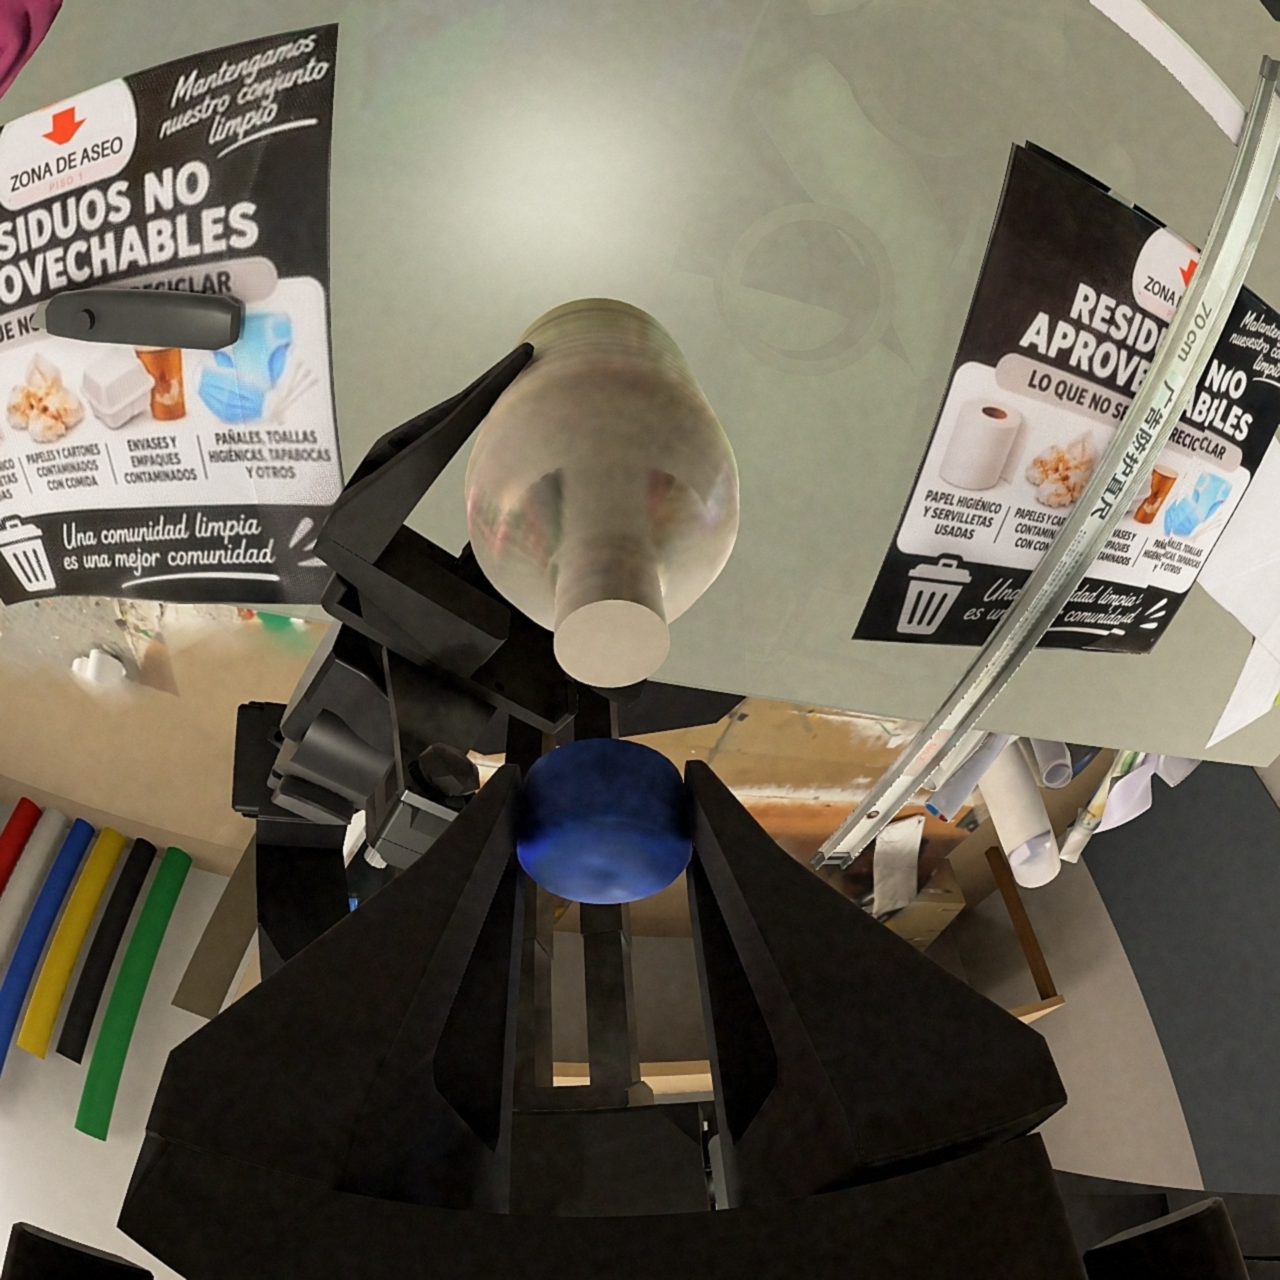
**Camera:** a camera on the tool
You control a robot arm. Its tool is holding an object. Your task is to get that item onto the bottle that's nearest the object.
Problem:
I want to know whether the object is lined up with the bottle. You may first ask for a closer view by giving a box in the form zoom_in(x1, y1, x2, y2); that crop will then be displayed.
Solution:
zoom_in(380, 560, 790, 970)
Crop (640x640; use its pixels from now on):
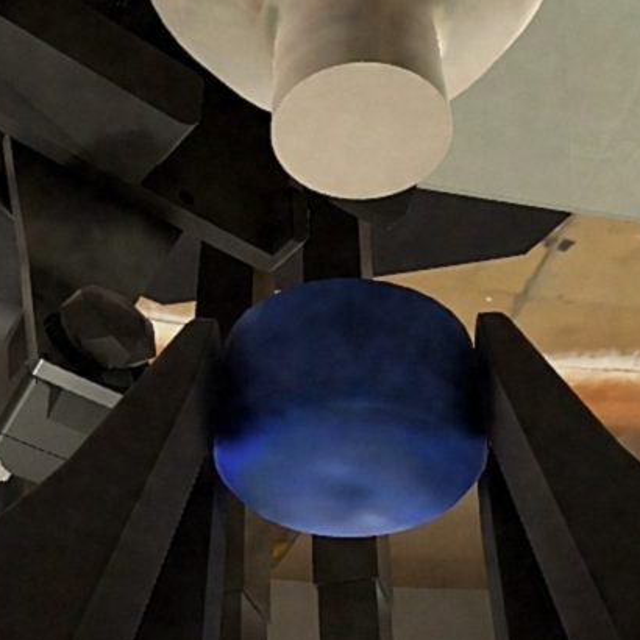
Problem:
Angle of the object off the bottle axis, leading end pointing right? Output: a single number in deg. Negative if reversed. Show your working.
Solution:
Leading end at (348, 365)
10 mm back along its center line: (350, 437)
If it were straight, that would be at (352, 441)
The difference has a component of 2.1 px left
At about 9.46 px/mm, that's 2.1 / 9.46 = 0.2 mm
Its tail end leans asin(0.2 / 10) = 1° that way, so its leading end points right
Answer: 1
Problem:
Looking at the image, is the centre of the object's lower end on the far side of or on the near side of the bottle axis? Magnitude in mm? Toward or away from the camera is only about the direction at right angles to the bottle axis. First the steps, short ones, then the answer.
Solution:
Leading end at (348, 365), bottle at (362, 135)
Gap along the axis ≈ 33.3 mm
Pushed straight on, it lands at (339, 163)
Its miss has a component of 27.1 px to the far side
Scale that way ≈ 5.52 px/mm
Offset = 27.1 / 5.52 = 4.9 mm
Answer: 4.9 mm to the far side
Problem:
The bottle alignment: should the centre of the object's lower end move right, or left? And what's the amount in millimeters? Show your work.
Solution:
Leading end at (348, 365), bottle at (362, 135)
Gap along the axis ≈ 33.3 mm
Pushed straight on, it lands at (339, 163)
Its miss has a component of 24.0 px left
Scale that way ≈ 7.46 px/mm
Offset = 24.0 / 7.46 = 3.2 mm
Answer: 3.2 mm right
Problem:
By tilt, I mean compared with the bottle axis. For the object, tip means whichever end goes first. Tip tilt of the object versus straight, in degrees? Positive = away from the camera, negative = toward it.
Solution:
+5°
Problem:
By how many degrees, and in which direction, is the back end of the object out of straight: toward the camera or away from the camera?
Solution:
5°, toward the camera
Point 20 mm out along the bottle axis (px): (369, 247)
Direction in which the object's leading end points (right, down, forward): [-0.05, -0.59, 0.81]
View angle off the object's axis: 50°
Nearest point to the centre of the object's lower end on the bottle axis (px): (376, 338)
